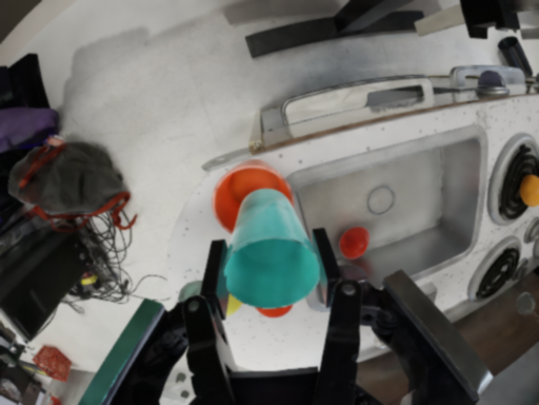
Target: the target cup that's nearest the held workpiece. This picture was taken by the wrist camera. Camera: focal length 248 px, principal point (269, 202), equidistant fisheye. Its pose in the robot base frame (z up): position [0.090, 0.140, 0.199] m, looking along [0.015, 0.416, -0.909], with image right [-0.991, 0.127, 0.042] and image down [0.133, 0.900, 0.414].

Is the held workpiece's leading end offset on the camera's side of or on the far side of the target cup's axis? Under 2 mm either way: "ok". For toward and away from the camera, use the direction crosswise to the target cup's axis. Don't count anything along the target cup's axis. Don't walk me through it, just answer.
far side
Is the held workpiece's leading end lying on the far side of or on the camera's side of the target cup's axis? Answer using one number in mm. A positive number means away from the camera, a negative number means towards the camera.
+4.7
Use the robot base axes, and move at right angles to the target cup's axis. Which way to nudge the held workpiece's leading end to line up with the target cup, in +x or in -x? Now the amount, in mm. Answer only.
+x, 8.3 mm
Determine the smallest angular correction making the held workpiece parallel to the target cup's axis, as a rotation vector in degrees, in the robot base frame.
[2, 1, 0]
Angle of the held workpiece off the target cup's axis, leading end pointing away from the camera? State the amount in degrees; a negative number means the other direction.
-2.3
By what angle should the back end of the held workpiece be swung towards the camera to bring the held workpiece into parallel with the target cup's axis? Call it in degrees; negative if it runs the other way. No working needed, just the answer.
+2.3
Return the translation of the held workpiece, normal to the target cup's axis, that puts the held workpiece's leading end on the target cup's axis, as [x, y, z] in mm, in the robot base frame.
[8.3, -5.9, 0.0]
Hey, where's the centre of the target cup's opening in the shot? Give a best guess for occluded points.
(252, 205)
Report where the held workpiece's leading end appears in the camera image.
(265, 211)
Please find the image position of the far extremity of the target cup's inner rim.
(253, 238)
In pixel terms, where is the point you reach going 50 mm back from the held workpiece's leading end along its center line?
(270, 257)
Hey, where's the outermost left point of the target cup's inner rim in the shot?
(214, 205)
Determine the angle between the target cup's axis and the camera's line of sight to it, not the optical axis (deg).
25.1°
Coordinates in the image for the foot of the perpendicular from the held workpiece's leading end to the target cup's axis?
(252, 206)
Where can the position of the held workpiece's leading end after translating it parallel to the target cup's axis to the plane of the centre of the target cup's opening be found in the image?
(265, 211)
